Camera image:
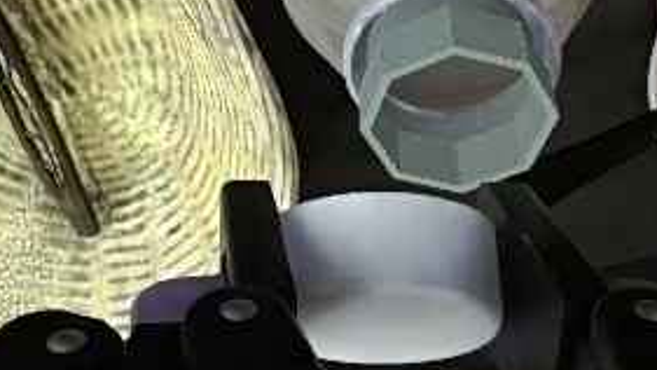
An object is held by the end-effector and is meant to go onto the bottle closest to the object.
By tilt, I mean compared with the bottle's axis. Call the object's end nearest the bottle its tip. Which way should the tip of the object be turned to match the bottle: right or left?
Left

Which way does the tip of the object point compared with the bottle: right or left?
Right

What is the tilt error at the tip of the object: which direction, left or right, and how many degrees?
Right, 3°

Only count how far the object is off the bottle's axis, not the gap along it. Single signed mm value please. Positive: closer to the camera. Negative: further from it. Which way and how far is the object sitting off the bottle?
-9

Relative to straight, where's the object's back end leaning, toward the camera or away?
It's leaning away from the camera.

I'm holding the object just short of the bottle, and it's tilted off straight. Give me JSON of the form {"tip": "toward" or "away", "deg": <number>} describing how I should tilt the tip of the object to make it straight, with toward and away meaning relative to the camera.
{"tip": "away", "deg": 21}

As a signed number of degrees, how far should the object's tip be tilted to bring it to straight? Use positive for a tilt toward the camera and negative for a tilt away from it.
-21°

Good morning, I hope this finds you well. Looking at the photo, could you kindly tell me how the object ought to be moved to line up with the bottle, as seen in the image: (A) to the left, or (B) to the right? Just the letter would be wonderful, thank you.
B
